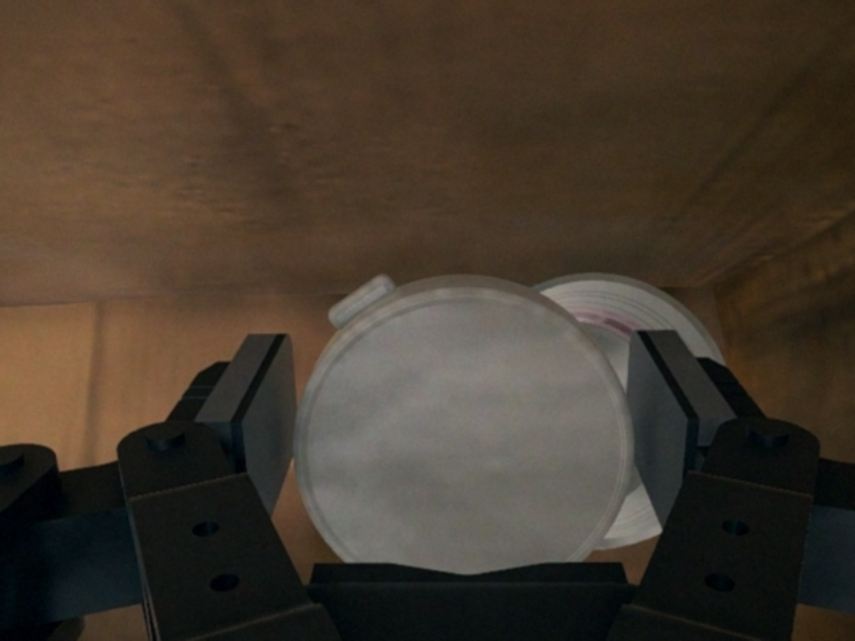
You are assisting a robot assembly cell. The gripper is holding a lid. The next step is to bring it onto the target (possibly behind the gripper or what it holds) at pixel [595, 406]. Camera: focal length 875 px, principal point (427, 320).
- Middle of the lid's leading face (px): (461, 430)
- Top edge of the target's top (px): (591, 271)
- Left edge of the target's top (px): (457, 407)
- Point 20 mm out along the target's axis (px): (614, 400)
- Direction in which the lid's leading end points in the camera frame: [0.02, -0.24, 0.97]

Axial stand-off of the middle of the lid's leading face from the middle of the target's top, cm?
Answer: Can't tell exactly when looking along the axis: roughly 0.80 to 2.50 cm. A side view would settle it.
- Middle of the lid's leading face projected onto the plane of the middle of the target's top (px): (461, 432)

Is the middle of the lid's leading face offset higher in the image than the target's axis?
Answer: No

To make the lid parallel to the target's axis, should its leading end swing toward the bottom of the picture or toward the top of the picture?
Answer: Down

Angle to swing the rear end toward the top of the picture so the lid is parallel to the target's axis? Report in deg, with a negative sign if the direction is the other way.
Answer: 22.5

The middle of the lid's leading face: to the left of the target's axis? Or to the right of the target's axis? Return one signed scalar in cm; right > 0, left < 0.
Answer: -2.50

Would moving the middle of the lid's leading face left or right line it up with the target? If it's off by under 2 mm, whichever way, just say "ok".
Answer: Right
